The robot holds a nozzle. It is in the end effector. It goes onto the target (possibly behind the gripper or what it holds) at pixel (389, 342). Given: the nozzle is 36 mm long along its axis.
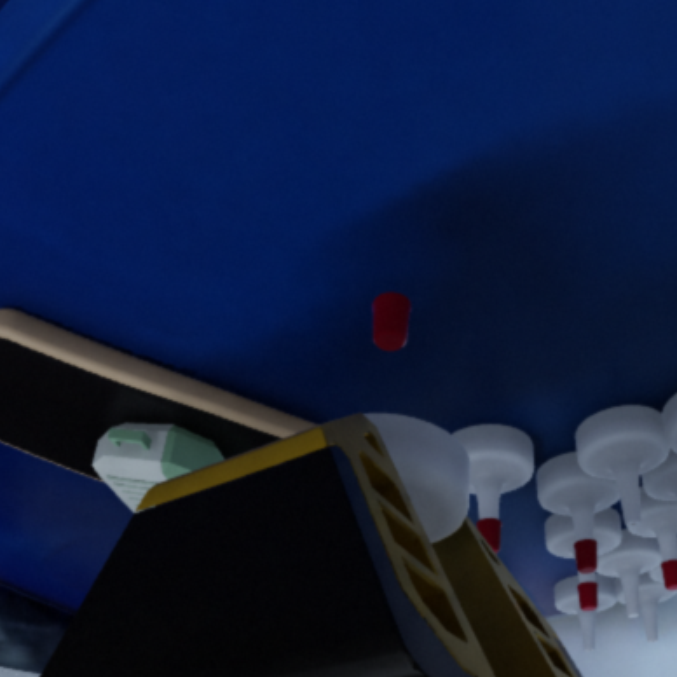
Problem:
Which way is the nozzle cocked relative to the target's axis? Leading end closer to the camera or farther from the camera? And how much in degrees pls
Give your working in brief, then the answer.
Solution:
If it were straight, the nozzle would be seen about 61° from end-on
It's seen about 56° from end-on
Its back end leans 61 - 56 = 5° closer to the camera, so its leading end points farther from the camera
Answer: Farther, 5°
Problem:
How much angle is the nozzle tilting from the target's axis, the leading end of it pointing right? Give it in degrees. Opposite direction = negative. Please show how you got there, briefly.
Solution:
Leading end at (387, 462)
10 mm back along its center line: (382, 505)
If it were straight, that would be at (385, 508)
The difference has a component of 2.6 px left
At about 5.34 px/mm, that's 2.6 / 5.34 = 0.5 mm
Its back end leans asin(0.5 / 10) = 3° that way, so its leading end points right
Answer: 3
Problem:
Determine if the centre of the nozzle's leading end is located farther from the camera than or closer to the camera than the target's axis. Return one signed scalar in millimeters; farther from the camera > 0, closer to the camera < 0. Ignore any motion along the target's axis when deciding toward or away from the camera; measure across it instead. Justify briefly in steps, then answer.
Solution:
Leading end at (387, 462), target at (389, 342)
Gap along the axis ≈ 25.1 mm
Pushed straight on, it lands at (393, 360)
Its miss has a component of 17.5 px farther from the camera
Scale that way ≈ 2.84 px/mm
Offset = 17.5 / 2.84 = 6.2 mm
Answer: 6.2
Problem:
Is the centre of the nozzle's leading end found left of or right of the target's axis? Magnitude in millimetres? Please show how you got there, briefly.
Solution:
Leading end at (387, 462), target at (389, 342)
Gap along the axis ≈ 25.1 mm
Pushed straight on, it lands at (393, 360)
Its miss has a component of 5.2 px right
Scale that way ≈ 4.73 px/mm
Offset = 5.2 / 4.73 = 1.1 mm
Answer: Right, 1.1 mm
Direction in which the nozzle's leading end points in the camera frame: [0.11, -0.61, 0.78]
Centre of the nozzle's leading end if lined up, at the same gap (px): (383, 446)
